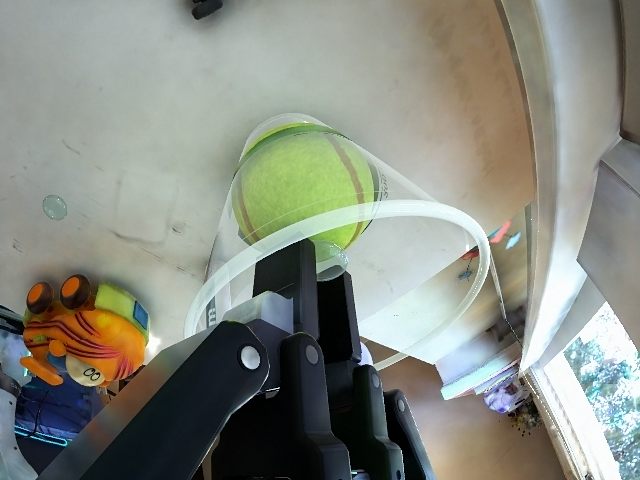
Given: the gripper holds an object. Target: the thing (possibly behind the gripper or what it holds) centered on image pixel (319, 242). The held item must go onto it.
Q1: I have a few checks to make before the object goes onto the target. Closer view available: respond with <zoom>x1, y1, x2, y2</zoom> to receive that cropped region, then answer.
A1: <zoom>280, 210, 380, 310</zoom>
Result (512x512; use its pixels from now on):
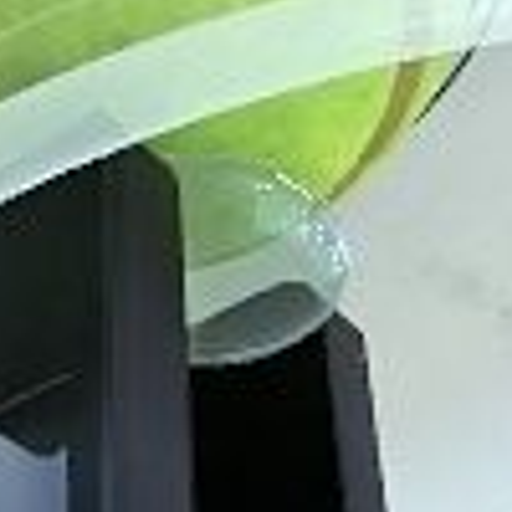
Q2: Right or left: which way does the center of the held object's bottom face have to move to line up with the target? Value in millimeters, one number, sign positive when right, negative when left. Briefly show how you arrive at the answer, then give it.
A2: Leading end at [203, 230], target at [204, 165]
Gap along the axis ≈ 6.2 mm
Pushed straight on, it lands at [183, 169]
Its miss has a component of 21.2 px left
Scale that way ≈ 13.52 px/mm
Offset = 21.2 / 13.52 = 1.6 mm
So: 1.6
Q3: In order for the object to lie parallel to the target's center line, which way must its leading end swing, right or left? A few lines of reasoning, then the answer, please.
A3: Leading end at [203, 230]
10 mm back along its center line: [199, 348]
If it were straight, that would be at [240, 337]
The difference has a component of 42.6 px left
At about 14.92 px/mm, that's 42.6 / 14.92 = 2.9 mm
Its tail end leans asin(2.9 / 10) = 17° that way, so its leading end points right
So: Left
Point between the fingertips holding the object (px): [129, 283]
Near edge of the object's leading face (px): [170, 139]
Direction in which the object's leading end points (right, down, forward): [0.03, -0.76, 0.65]
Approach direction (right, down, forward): [-0.25, -0.69, 0.69]
